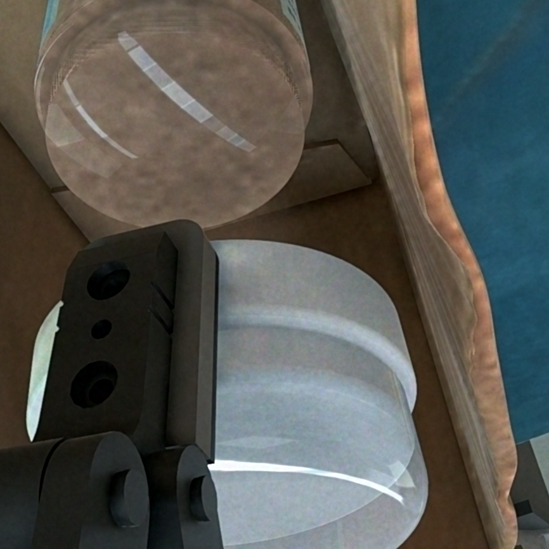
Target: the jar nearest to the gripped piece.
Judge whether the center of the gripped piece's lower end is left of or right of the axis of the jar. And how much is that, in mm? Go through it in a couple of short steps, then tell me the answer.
Leading end at (221, 359), jar at (177, 144)
Gap along the axis ≈ 55.9 mm
Pushed straight on, it lands at (209, 165)
Its miss has a component of 30.8 px right
Scale that way ≈ 4.14 px/mm
Offset = 30.8 / 4.14 = 7.4 mm
Answer: Right, 7.4 mm

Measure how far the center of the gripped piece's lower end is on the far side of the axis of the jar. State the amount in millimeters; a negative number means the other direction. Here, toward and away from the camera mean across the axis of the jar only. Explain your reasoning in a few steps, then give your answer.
Leading end at (221, 359), jar at (177, 144)
Gap along the axis ≈ 55.9 mm
Pushed straight on, it lands at (209, 165)
Its miss has a component of 21.6 px away from the camera
Scale that way ≈ 3.08 px/mm
Offset = 21.6 / 3.08 = 7.0 mm
Answer: 7.0

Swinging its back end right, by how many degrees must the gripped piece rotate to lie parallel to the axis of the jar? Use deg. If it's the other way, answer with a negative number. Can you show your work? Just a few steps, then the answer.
Leading end at (221, 359)
30 mm back along its center line: (233, 509)
If it were straight, that would be at (230, 509)
The difference has a component of 3.0 px right
At about 5.9 px/mm, that's 3.0 / 5.9 = 0.5 mm
Its back end leans asin(0.5 / 30) = 1° that way, so its leading end points left
Answer: -1
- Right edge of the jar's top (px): (305, 140)
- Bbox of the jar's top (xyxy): [46, 33, 303, 231]
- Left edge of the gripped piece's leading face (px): (36, 372)
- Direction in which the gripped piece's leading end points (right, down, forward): [-0.11, -0.73, 0.67]
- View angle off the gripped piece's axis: 57 degrees
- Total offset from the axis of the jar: 10.2 mm
